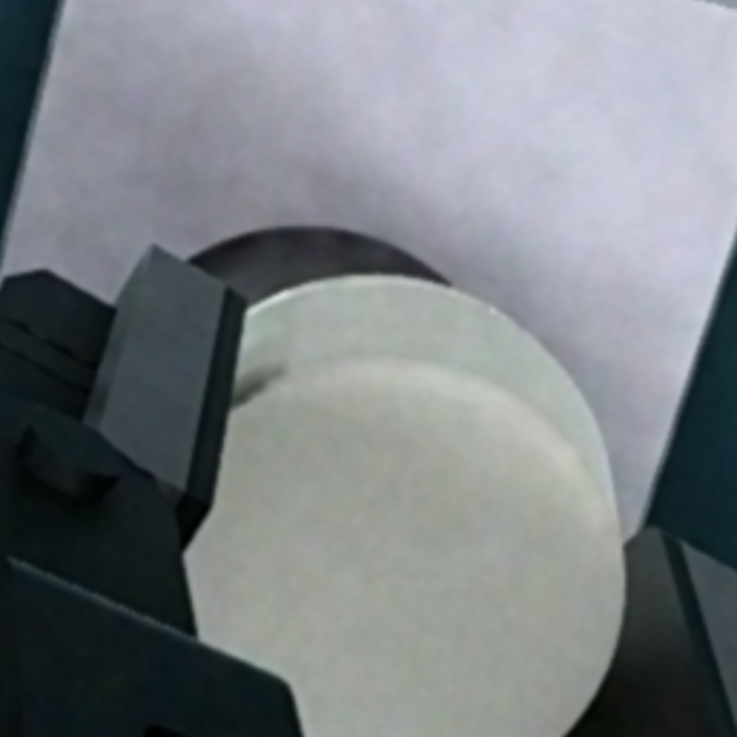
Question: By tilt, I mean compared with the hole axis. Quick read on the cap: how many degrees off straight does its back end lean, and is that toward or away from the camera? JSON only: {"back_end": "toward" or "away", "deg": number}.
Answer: {"back_end": "away", "deg": 3}

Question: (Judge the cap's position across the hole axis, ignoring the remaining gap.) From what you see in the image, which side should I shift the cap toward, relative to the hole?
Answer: The left

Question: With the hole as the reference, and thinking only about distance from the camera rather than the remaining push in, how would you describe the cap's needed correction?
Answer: Further from the camera

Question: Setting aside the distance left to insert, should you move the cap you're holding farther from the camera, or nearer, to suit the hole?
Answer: Farther

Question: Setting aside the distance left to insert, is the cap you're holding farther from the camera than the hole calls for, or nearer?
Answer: Nearer
